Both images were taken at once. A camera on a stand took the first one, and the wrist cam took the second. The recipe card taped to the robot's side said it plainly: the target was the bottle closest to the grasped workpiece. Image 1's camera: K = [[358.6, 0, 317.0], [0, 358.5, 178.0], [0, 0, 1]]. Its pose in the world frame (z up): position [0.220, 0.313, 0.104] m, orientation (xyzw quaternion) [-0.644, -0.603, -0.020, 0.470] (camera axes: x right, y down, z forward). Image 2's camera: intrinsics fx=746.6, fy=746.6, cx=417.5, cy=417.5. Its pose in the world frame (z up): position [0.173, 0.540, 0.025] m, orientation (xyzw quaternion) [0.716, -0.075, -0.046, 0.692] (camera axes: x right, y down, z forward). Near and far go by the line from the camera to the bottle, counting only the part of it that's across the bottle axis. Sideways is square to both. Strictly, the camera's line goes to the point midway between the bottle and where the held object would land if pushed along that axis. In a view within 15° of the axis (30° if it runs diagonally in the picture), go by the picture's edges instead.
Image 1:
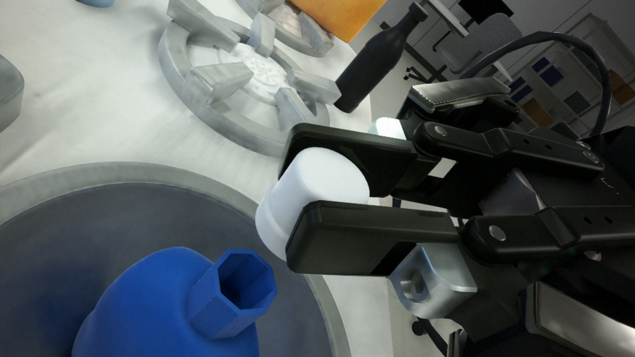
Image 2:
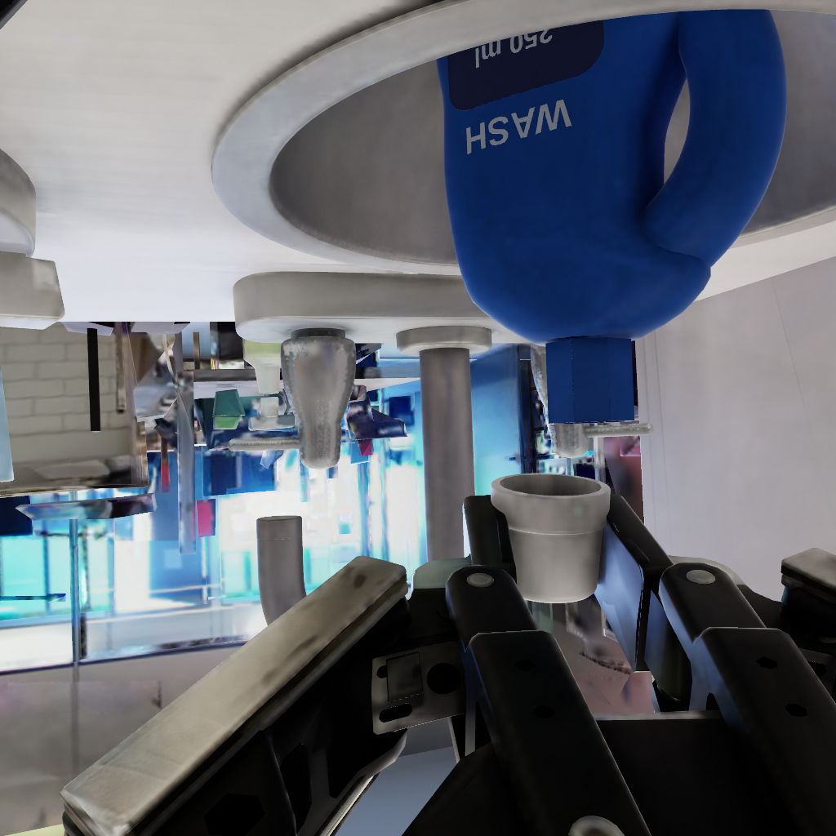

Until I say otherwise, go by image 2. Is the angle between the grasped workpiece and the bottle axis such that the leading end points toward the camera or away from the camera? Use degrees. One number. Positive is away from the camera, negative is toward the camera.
-9
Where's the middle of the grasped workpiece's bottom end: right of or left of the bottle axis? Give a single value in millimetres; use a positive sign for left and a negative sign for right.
9.4
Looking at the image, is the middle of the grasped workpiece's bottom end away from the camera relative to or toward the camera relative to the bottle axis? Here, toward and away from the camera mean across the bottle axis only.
Toward
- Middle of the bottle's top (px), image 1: [246, 280]
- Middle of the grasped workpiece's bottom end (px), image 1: [296, 228]
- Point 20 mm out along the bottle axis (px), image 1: [286, 245]
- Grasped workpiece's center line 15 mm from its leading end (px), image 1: [320, 195]
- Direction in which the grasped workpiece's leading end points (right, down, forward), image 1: [-0.45, 0.66, 0.60]
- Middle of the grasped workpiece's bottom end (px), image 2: [549, 484]
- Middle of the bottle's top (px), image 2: [590, 422]
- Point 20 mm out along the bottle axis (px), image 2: [594, 510]
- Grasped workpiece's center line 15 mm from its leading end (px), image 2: [547, 551]
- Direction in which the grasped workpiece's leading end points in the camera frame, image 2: [0.01, -0.99, -0.12]
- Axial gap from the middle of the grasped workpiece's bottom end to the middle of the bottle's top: 13.1 mm
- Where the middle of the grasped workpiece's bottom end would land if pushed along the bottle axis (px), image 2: [547, 423]
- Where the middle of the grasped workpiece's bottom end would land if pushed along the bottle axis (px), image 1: [272, 249]
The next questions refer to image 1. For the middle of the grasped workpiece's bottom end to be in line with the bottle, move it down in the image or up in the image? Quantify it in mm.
1.5 mm down
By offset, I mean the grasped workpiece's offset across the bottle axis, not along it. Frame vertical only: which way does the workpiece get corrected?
Toward the bottom
